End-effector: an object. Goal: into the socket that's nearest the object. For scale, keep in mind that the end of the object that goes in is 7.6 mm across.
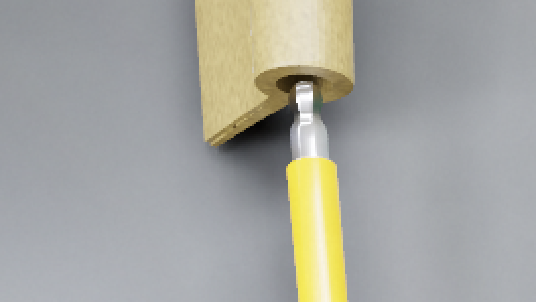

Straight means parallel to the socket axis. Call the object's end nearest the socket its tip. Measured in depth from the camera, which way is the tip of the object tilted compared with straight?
Away from the camera

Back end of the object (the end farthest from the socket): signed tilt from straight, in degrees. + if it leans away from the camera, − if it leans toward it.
-5°

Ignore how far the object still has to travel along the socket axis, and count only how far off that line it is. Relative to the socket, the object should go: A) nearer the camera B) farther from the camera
B

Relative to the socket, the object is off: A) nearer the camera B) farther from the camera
A

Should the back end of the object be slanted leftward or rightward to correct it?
It should be slanted leftward.

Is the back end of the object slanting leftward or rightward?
It slants rightward.
